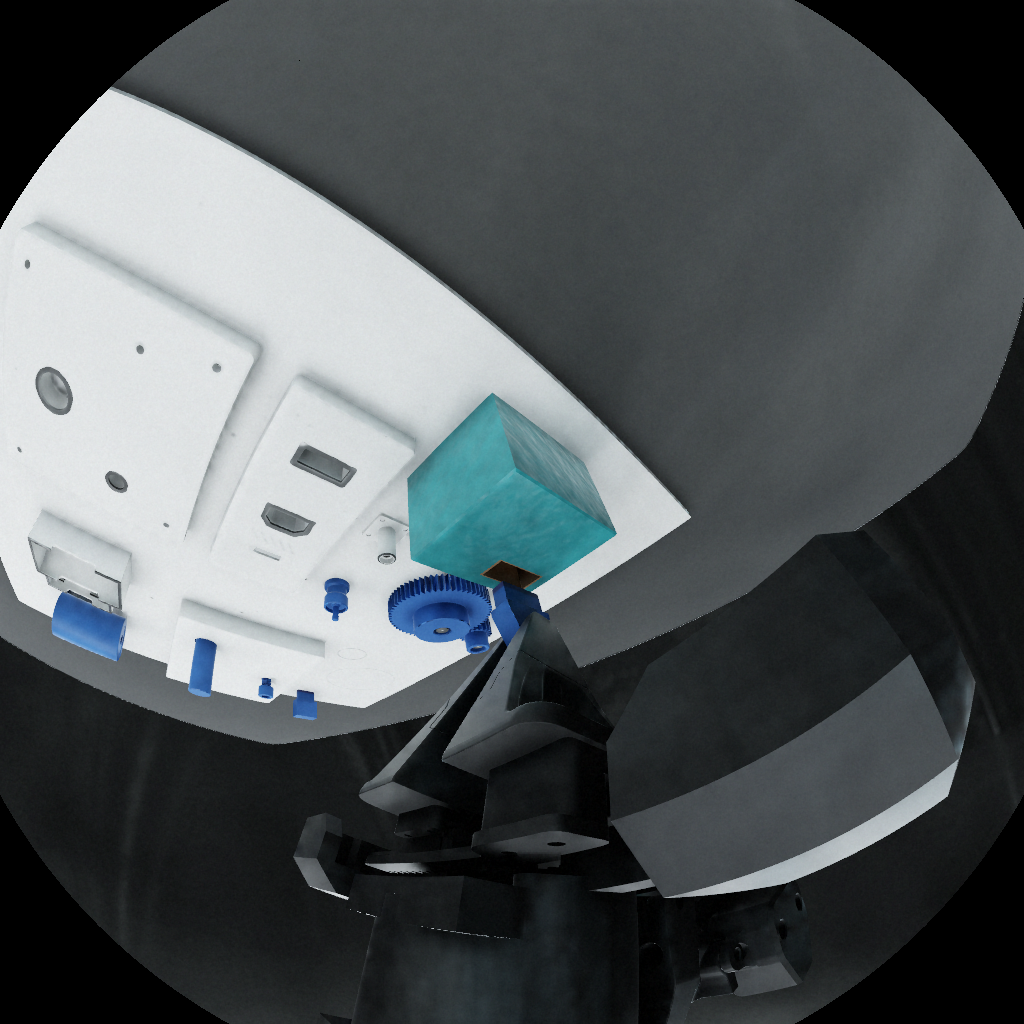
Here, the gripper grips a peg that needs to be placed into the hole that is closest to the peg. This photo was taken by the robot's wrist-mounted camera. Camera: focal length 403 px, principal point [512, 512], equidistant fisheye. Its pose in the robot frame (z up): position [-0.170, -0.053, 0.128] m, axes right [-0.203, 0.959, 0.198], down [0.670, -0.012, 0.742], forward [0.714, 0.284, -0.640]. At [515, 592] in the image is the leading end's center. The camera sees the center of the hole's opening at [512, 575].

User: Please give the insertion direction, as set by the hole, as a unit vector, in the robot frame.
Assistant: [0.00, 0.00, -1.00]
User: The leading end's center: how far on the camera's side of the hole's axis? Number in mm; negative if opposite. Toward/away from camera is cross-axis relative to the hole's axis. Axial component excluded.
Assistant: -3
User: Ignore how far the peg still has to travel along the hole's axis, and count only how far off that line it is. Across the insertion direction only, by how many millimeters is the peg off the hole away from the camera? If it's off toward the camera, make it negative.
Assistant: +3 mm
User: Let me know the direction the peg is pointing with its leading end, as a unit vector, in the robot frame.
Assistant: [0.12, 0.04, -0.99]
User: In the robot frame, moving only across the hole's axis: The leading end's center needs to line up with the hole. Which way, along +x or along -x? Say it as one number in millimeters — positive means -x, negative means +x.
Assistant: 3
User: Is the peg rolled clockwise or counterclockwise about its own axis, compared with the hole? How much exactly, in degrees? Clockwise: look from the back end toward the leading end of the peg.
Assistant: counterclockwise, 3°
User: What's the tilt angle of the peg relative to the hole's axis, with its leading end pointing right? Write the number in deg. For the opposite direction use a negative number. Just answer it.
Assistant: 0
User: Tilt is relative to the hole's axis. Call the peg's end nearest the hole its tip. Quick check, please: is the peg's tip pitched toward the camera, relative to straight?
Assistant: No
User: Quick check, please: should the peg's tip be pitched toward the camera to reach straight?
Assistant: Yes
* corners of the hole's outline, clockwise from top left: [482, 574], [501, 561], [540, 576], [521, 588]
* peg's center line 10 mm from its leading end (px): [520, 613]
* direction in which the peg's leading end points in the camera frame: [-0.18, -0.66, 0.73]
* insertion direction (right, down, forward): [-0.20, -0.74, 0.64]
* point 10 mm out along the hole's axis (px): [517, 598]
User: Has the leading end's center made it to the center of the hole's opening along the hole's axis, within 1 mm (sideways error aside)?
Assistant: no
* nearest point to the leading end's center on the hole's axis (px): [515, 587]
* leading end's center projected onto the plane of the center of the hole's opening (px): [512, 580]
